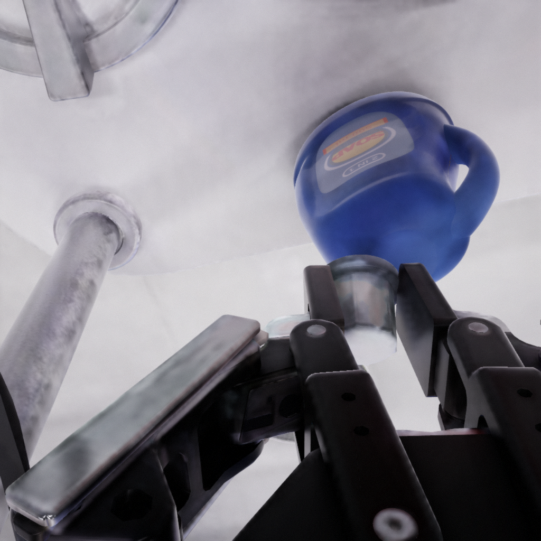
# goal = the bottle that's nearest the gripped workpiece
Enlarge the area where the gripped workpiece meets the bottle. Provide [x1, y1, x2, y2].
[190, 120, 480, 410]
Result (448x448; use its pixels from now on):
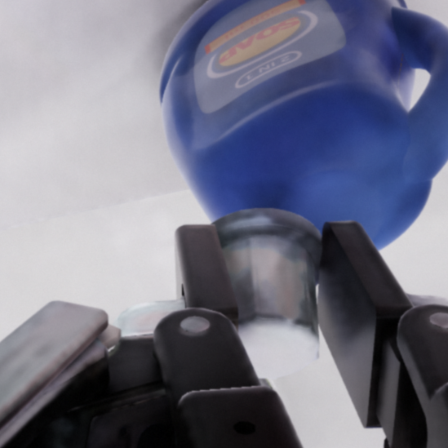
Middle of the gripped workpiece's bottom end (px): [258, 251]
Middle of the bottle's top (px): [331, 217]
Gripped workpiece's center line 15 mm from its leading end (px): [263, 311]
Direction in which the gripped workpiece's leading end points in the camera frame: [0.04, -0.74, 0.67]
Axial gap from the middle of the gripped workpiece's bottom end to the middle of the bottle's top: 12.9 mm
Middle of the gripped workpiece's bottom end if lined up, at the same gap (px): [344, 251]
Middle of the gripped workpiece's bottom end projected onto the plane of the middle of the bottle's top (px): [250, 218]
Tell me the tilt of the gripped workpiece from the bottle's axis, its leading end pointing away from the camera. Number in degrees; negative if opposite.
-14
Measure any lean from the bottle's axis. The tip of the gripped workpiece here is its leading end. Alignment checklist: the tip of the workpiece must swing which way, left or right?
left
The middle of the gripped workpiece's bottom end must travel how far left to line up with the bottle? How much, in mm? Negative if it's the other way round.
-16.2
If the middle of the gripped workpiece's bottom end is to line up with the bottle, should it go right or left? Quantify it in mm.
Right, 16.2 mm
